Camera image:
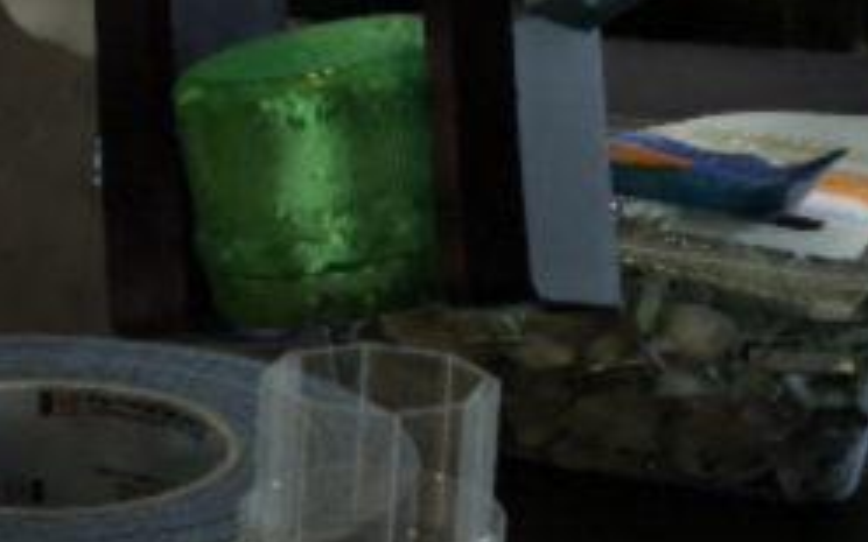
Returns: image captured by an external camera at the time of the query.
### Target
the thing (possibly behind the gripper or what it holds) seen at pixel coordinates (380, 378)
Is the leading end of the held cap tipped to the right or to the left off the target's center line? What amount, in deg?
Right, 14 degrees

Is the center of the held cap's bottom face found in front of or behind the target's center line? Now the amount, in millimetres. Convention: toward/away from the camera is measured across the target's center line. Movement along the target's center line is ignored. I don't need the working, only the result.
In front, 9.1 mm

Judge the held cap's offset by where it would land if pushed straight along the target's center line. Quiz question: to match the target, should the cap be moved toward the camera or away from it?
Away from it

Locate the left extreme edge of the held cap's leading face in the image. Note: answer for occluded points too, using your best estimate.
[214, 306]

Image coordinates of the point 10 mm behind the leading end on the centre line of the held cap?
[342, 162]

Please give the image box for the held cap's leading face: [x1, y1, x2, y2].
[214, 231, 516, 330]

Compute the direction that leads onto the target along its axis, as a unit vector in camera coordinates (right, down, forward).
[-0.07, 0.98, 0.17]

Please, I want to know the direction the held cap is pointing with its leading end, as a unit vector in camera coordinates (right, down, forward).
[0.17, 0.97, 0.18]

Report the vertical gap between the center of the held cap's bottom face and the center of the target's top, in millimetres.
11.3 mm

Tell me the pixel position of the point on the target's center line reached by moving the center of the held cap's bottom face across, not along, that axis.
[388, 251]

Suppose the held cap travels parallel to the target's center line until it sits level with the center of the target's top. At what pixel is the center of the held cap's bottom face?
[358, 410]

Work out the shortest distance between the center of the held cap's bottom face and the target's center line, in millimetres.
9.3 mm
